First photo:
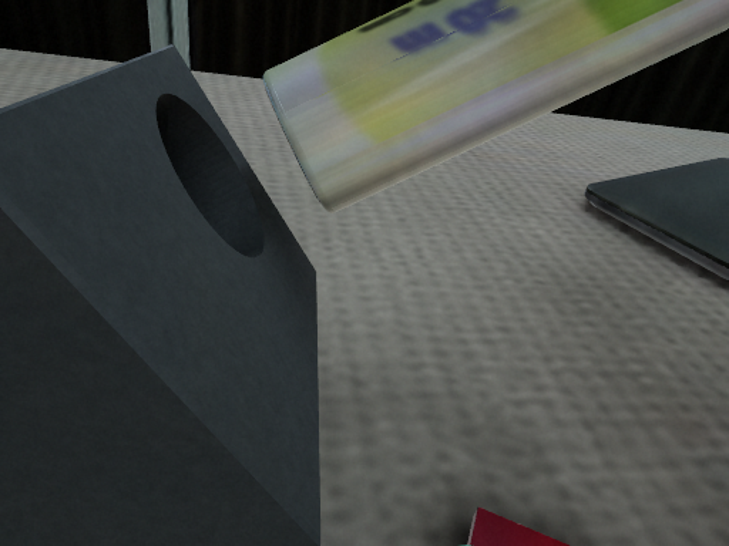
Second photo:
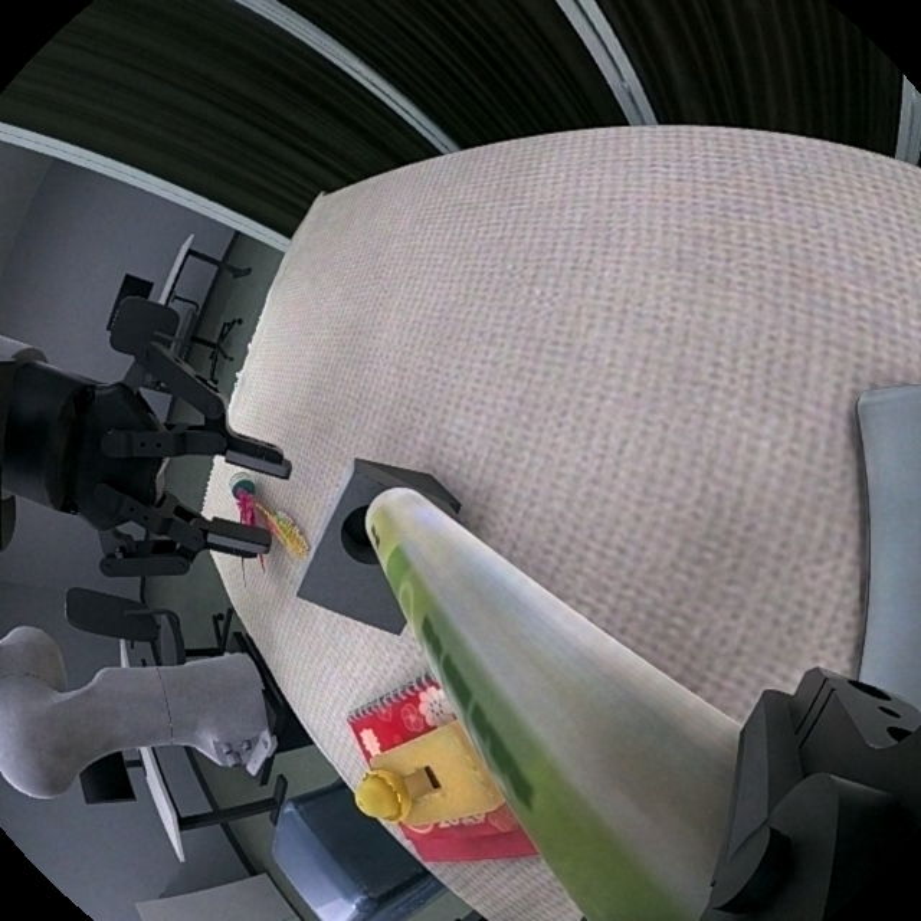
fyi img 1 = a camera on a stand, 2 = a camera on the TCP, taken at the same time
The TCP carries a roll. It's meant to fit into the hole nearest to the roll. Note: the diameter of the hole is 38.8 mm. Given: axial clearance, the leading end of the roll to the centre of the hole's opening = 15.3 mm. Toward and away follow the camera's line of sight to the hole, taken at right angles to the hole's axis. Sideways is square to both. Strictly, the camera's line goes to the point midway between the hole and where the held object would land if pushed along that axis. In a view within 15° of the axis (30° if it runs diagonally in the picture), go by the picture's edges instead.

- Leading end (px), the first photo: (295, 147)
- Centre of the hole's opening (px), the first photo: (216, 177)
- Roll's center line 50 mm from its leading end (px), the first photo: (475, 62)
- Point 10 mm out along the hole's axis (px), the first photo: (256, 157)
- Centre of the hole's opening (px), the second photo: (372, 535)
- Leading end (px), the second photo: (399, 520)
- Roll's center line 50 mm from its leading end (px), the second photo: (421, 549)
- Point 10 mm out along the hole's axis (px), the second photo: (373, 541)
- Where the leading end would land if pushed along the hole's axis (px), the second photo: (396, 512)
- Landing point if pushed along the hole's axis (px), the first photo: (243, 174)
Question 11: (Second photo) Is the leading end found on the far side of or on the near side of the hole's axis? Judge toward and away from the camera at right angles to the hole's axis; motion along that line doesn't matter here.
Near side
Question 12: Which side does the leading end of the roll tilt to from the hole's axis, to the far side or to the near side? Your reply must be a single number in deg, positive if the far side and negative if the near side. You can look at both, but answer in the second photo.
2
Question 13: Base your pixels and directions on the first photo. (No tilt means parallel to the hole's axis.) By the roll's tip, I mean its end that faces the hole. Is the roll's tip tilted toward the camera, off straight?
Yes.
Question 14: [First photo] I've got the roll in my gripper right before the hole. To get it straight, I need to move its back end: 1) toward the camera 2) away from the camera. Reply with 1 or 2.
1
